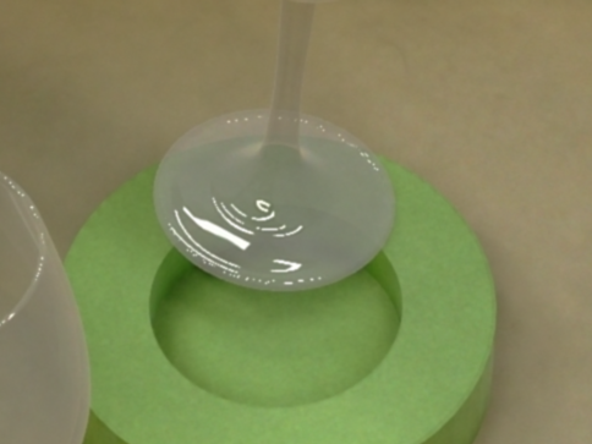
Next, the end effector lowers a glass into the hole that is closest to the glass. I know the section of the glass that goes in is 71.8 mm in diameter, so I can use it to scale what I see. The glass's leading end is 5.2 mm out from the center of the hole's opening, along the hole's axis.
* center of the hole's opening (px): (275, 304)
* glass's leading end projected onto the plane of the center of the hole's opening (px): (274, 214)
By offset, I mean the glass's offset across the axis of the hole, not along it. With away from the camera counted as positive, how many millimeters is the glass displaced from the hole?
33.4 mm
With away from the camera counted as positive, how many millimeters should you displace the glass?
-33.4 mm
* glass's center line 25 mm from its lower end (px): (281, 144)
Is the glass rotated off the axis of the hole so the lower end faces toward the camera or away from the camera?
toward
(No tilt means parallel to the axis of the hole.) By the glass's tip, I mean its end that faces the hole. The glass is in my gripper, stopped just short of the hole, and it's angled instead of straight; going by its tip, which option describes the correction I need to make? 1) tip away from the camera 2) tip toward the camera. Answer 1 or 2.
1
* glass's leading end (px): (274, 203)
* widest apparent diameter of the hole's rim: 253 px
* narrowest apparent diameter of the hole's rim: 202 px
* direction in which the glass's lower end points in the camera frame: [-0.10, 0.65, 0.75]
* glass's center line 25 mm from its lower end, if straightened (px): (273, 150)
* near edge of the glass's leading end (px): (276, 293)
